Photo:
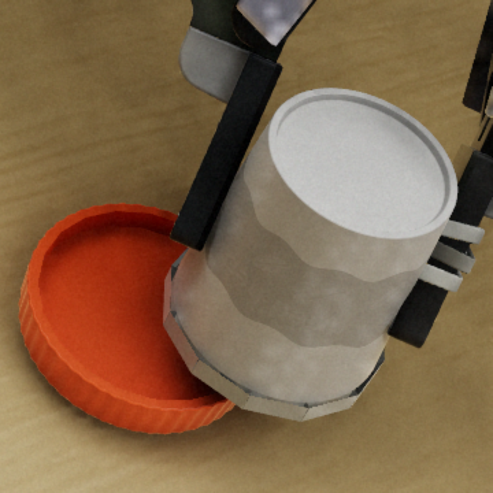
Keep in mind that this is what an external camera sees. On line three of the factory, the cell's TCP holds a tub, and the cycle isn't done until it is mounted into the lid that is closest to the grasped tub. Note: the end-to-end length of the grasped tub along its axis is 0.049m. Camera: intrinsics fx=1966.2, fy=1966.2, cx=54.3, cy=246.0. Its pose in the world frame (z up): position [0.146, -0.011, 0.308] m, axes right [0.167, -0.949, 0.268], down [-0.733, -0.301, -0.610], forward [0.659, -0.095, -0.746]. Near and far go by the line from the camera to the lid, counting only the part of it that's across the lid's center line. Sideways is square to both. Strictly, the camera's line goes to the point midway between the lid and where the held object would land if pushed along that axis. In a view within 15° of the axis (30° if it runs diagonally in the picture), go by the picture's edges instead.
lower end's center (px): (270, 326)
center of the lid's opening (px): (151, 302)
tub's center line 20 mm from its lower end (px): (306, 263)
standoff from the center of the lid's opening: 0.0074 m
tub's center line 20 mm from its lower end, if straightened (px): (306, 265)
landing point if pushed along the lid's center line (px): (257, 347)
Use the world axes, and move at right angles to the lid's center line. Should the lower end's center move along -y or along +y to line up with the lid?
+y
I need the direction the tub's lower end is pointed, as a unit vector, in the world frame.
[-0.03, -0.01, -1.00]
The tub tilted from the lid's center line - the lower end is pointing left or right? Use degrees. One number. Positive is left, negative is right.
-1
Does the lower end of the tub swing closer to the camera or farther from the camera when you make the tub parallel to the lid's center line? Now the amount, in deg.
1° farther
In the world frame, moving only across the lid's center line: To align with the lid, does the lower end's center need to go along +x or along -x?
+x
